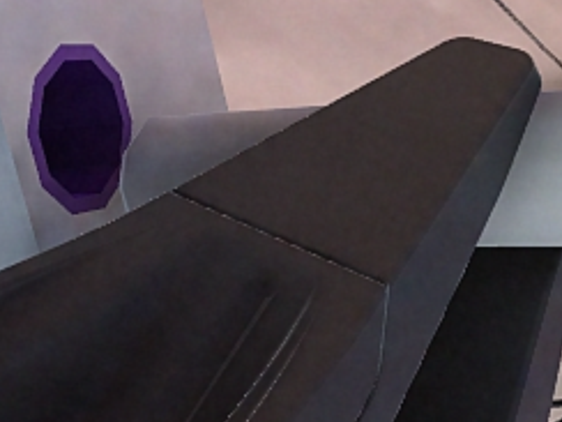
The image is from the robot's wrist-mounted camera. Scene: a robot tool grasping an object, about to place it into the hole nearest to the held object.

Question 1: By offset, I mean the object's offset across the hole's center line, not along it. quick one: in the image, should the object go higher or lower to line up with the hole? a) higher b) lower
a

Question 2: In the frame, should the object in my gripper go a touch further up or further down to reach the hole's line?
up

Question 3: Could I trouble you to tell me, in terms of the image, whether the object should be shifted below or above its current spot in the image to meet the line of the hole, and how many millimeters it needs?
Above, 7.2 mm

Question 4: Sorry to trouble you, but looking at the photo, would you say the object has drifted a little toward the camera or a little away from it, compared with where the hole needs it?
away
